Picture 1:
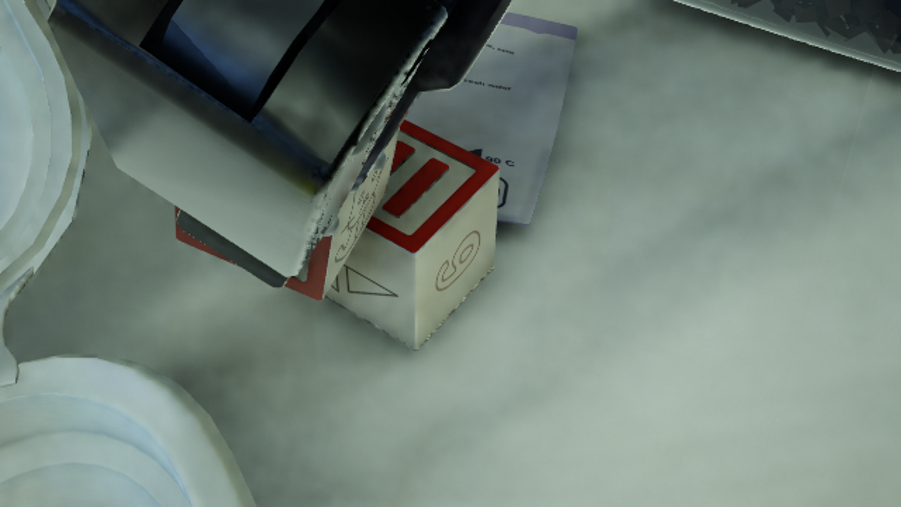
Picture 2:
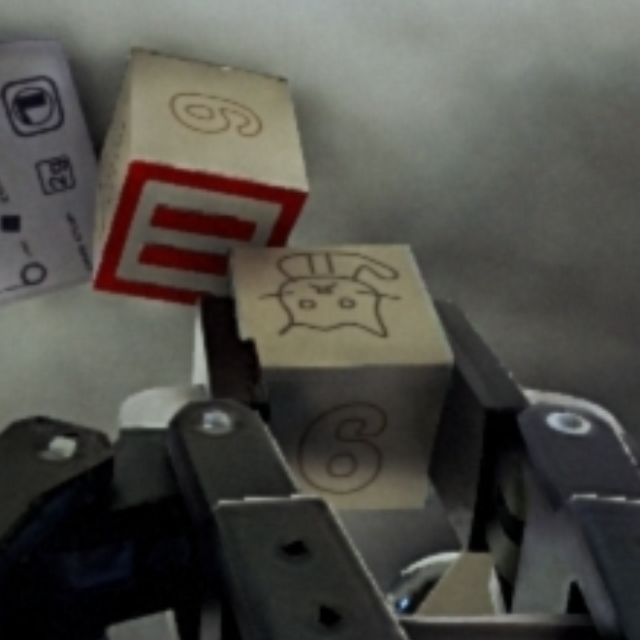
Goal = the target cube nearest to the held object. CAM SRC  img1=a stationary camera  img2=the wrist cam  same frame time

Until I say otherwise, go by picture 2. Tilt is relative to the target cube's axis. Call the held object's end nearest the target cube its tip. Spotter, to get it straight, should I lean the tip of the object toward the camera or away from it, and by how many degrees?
Toward the camera, 9.7°
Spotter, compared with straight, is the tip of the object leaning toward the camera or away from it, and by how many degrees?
Away from the camera, 9.7°
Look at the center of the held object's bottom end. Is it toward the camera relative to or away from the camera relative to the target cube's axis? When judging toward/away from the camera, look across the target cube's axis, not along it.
away
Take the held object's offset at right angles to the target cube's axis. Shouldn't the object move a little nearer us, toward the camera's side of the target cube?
Yes
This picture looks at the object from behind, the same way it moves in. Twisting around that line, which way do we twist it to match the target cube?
Clockwise.
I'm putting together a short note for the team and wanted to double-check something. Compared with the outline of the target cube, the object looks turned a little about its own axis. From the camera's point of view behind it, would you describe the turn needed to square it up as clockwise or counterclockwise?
Clockwise
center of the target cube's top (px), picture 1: (398, 176)
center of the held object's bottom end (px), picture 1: (284, 214)
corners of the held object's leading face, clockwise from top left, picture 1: (250, 135), (386, 191), (321, 302), (174, 239)
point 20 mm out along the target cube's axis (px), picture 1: (397, 99)
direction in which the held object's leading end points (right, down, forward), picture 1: [-0.18, 0.60, 0.78]
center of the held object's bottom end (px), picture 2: (311, 316)
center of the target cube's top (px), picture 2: (196, 244)
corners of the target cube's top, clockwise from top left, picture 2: (130, 159), (311, 192), (254, 318), (90, 291)
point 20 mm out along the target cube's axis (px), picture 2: (202, 337)
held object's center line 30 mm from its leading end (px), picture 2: (341, 442)
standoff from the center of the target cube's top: 2.6 mm
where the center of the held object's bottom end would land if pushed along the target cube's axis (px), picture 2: (310, 305)
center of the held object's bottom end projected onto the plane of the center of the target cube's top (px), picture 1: (285, 224)
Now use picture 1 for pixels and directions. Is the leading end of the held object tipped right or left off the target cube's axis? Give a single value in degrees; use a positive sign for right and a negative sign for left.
-8.6
